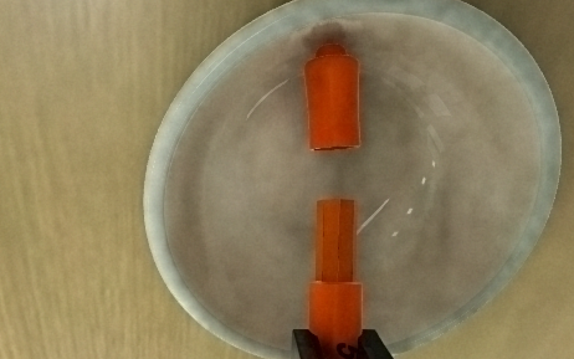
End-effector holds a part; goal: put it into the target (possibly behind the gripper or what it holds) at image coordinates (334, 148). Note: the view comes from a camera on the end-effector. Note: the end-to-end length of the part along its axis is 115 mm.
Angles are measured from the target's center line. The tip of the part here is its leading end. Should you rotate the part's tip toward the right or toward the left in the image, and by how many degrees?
Toward the left, 4°
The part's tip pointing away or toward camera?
away
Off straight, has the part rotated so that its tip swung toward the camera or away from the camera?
Away from the camera
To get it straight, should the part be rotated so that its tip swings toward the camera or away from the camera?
Toward the camera
